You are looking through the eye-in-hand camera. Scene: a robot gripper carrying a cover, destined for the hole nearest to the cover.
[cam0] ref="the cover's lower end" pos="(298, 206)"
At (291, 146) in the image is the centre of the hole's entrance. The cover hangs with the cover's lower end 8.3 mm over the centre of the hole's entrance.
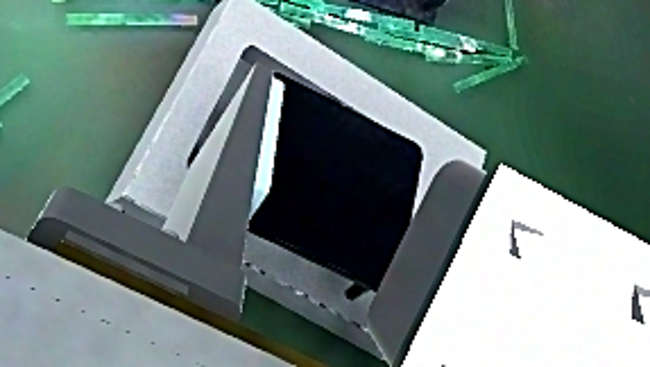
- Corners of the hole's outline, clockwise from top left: (247, 40), (384, 127), (338, 259), (182, 169)
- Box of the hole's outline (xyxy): [182, 40, 384, 259]
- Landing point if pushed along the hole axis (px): (283, 211)
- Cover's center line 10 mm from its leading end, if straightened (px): (318, 200)

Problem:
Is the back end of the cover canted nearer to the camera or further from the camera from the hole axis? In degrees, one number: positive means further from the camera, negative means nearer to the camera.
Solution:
+3

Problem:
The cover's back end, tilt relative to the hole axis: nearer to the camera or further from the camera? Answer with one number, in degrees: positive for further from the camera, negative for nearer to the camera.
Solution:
+3

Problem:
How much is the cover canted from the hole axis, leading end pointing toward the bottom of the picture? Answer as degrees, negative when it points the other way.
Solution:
+15

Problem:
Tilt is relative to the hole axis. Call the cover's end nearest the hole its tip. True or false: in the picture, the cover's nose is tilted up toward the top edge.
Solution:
False

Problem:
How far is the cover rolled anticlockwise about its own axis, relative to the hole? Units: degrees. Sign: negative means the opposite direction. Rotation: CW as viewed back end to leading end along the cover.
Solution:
0

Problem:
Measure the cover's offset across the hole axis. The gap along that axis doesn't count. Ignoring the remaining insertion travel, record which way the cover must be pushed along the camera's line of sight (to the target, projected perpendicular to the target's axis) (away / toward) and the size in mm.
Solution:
Away, 8.3 mm

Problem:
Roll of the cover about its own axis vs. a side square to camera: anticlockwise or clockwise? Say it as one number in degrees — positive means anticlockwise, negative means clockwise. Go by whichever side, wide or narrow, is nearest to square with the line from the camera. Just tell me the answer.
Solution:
+23

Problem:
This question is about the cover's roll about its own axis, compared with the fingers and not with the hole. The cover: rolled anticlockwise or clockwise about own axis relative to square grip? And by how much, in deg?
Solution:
Clockwise, 1°
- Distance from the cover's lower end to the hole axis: 16.4 mm
